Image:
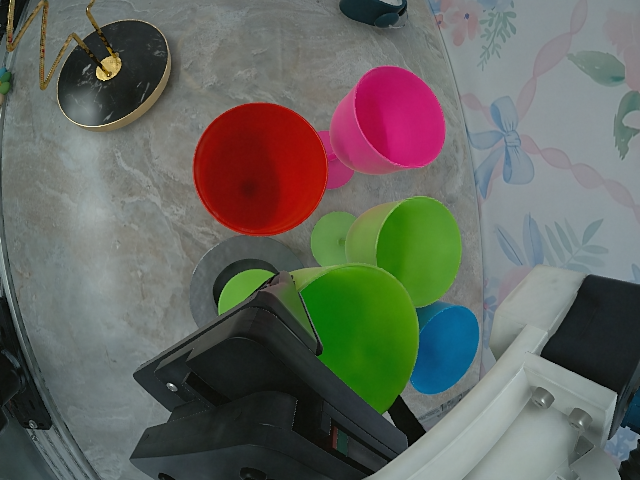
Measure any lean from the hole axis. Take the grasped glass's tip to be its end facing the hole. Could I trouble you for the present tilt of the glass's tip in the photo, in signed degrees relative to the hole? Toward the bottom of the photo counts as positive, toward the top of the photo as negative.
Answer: +7°
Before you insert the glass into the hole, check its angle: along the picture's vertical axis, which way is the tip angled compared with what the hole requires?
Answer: Down
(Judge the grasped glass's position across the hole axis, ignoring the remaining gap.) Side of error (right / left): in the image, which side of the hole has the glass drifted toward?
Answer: Right
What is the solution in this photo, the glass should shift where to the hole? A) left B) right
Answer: A
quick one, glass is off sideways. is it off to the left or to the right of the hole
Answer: to the right
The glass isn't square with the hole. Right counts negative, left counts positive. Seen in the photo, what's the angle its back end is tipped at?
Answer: -9°
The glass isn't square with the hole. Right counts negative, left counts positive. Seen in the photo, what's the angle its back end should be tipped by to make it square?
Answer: 9°
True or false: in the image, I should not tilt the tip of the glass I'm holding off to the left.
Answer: True
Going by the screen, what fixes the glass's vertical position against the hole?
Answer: Bring it higher
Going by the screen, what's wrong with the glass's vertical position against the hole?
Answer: It's low
